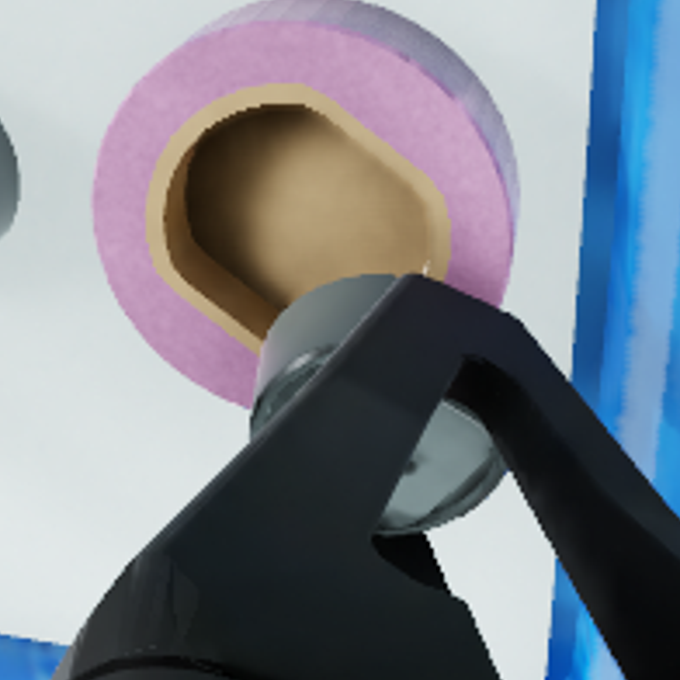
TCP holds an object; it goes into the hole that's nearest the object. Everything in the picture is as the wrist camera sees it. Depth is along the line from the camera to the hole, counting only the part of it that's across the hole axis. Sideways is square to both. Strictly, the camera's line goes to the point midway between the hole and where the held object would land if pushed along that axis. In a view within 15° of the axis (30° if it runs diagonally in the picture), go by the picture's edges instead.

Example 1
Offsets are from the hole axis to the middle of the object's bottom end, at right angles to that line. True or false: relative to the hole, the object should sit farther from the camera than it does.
False

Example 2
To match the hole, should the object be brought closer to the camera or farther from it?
Closer

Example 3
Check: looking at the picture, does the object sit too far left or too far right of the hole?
Too far right

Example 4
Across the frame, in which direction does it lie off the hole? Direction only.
right

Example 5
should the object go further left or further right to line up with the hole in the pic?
further left

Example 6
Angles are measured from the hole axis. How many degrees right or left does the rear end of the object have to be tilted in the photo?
10° left.

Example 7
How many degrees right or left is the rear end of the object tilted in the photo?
10° right.

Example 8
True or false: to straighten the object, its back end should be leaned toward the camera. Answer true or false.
true

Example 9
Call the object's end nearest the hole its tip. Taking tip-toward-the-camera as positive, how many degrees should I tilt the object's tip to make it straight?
-7 degrees
